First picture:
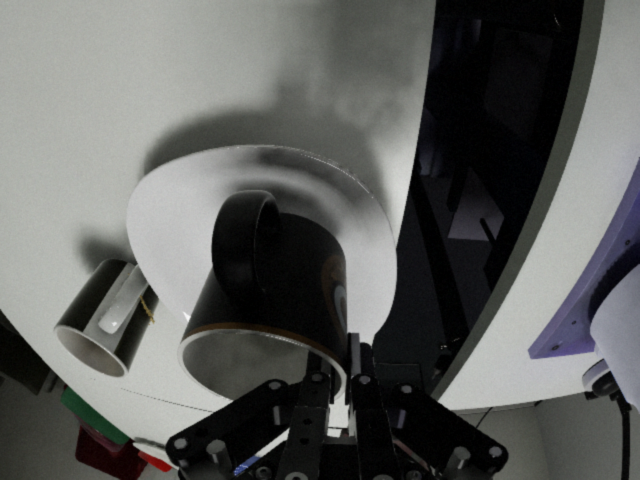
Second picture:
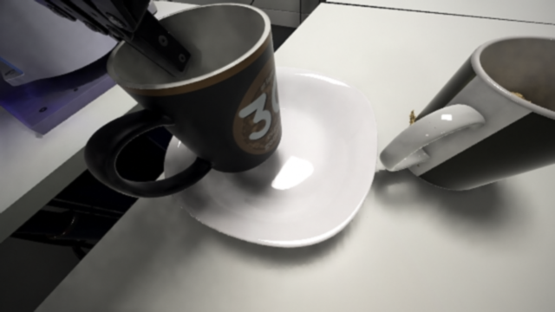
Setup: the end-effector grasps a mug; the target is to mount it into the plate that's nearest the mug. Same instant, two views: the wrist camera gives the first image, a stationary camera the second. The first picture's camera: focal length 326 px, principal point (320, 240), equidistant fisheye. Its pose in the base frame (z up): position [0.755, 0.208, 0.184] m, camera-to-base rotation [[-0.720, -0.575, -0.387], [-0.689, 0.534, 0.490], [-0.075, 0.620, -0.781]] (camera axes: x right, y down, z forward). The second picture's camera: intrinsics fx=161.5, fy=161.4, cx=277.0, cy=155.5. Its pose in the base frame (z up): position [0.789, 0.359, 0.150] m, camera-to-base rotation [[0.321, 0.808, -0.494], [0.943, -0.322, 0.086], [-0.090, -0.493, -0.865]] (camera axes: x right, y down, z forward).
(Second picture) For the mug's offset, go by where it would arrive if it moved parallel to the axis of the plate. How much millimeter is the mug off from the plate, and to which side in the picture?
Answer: 36.2 mm to the left
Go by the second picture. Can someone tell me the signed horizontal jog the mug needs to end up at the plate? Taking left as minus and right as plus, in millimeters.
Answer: +36.2 mm
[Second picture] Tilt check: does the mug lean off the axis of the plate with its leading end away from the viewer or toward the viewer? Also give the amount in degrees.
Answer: toward, 1 degree
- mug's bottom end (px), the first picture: (283, 263)
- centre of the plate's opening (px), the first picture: (252, 281)
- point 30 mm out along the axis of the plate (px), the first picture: (243, 311)
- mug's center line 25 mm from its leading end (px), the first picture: (277, 289)
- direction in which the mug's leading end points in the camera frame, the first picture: [0.06, -0.62, 0.78]
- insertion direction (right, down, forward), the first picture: [0.08, -0.62, 0.78]
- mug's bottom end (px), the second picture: (239, 134)
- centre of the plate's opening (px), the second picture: (274, 127)
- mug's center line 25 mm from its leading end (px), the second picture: (231, 117)
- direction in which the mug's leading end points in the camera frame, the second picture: [0.10, 0.50, 0.86]
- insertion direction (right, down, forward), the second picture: [0.09, 0.49, 0.87]
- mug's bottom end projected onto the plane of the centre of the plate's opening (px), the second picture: (241, 137)
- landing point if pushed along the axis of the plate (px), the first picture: (284, 259)
